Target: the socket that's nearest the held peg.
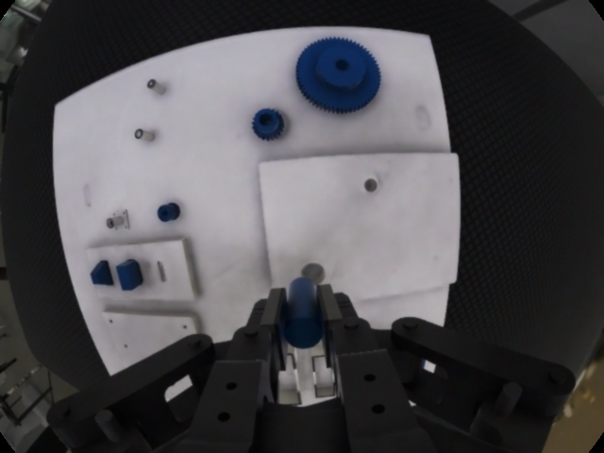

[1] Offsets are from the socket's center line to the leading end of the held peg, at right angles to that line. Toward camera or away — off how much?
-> 4.1 mm toward the camera.

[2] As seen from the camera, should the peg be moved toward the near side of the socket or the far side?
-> far

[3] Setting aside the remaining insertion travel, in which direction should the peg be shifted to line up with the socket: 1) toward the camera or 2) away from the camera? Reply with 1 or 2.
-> 2

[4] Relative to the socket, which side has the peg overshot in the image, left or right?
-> Left

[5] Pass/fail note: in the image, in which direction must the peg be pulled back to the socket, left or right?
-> Right

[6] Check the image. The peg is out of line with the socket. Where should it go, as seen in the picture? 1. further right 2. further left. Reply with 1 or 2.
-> 1

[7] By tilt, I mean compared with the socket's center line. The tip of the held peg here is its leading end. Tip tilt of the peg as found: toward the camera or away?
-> As found, the tip is tilted 2° away from the camera.

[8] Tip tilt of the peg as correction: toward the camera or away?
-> As correction, the tip should be tilted 2° toward the camera.
